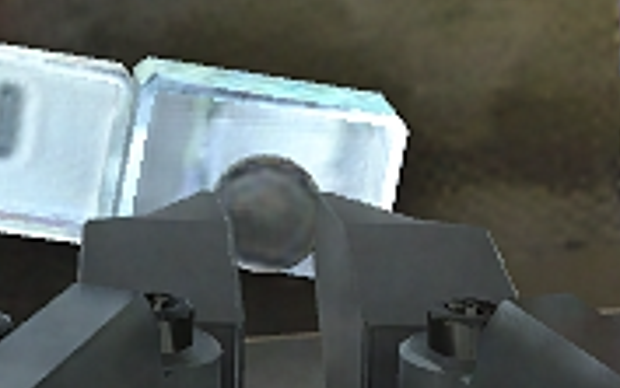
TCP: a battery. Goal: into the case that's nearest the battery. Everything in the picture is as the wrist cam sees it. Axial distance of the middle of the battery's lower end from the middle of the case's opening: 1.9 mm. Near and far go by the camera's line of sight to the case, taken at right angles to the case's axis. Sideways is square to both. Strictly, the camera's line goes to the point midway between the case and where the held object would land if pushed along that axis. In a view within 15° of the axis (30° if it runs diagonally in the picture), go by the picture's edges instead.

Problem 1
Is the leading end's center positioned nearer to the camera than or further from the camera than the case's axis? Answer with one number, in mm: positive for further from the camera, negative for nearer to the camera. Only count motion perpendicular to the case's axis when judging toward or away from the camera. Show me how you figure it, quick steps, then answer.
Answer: Leading end at (265, 209), case at (261, 182)
Gap along the axis ≈ 1.9 mm
Pushed straight in, it lands at (262, 203)
Its miss has a component of 20.0 px further from the camera
Scale that way ≈ 9.53 px/mm
Offset = 20.0 / 9.53 = 2.1 mm
So: +2.1
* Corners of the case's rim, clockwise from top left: (154, 89), (395, 127), (366, 273), (126, 237)
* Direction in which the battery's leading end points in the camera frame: [0.05, -0.05, 1.00]
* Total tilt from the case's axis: 8°
